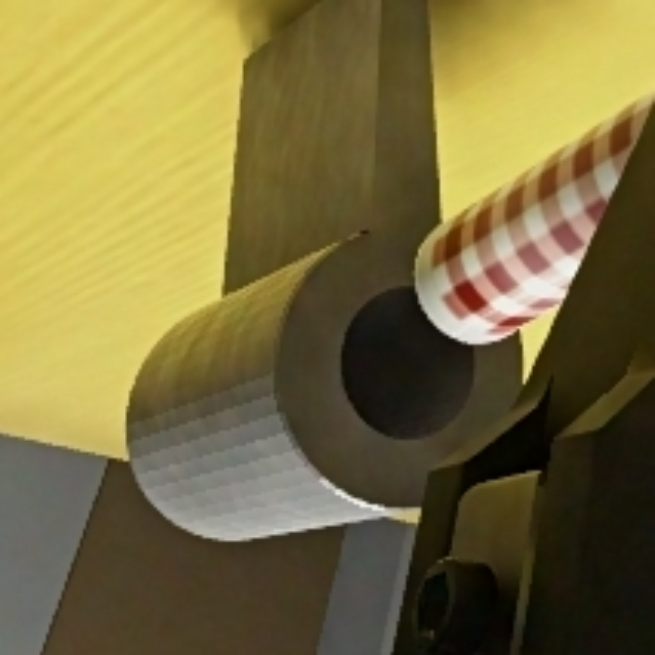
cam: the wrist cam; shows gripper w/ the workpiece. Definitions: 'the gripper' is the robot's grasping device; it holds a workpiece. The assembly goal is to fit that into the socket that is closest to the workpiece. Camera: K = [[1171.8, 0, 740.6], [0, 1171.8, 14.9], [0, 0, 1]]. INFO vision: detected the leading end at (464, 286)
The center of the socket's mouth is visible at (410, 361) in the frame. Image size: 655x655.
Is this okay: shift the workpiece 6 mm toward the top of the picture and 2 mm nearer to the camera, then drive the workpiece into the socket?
Not yet. That move goes the wrong way. Swing the workpiece's back end 7° toward the bottom of the picture, pivoting on its leading end. Move the workpiece 6 mm toward the bottom of the picture and 2 mm nearer to the camera. Then push it straight in.
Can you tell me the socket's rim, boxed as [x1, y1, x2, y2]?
[340, 286, 474, 439]
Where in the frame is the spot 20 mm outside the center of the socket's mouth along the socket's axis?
(509, 329)
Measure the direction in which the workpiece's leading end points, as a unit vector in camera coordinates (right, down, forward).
[-0.66, 0.46, 0.59]
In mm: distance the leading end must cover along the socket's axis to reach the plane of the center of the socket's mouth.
12 mm
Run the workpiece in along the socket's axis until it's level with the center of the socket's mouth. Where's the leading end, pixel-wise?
(407, 307)
